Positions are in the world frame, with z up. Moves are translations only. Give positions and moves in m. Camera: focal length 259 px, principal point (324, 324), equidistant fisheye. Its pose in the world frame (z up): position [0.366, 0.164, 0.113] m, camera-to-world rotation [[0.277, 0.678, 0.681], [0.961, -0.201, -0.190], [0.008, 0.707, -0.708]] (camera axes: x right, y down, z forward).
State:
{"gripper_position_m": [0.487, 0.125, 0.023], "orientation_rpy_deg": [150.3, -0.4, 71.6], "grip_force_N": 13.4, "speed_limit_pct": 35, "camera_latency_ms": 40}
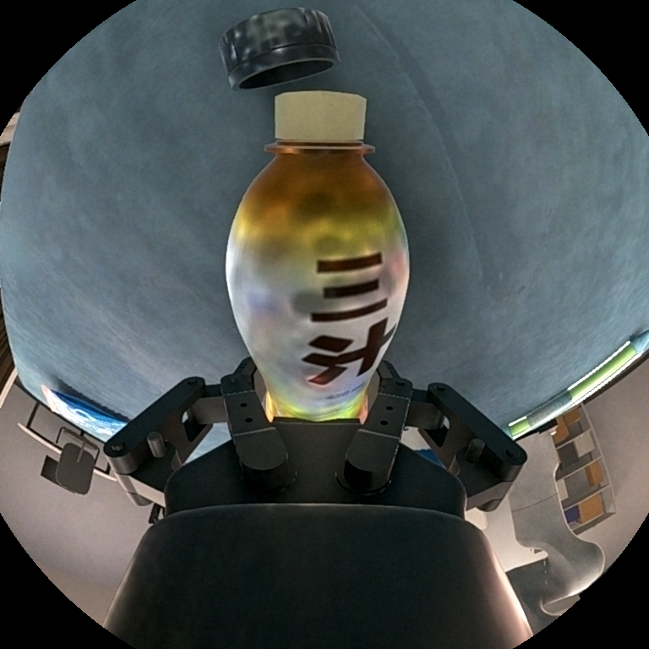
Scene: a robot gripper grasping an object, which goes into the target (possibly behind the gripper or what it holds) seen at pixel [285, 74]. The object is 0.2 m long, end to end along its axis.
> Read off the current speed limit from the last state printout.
35%
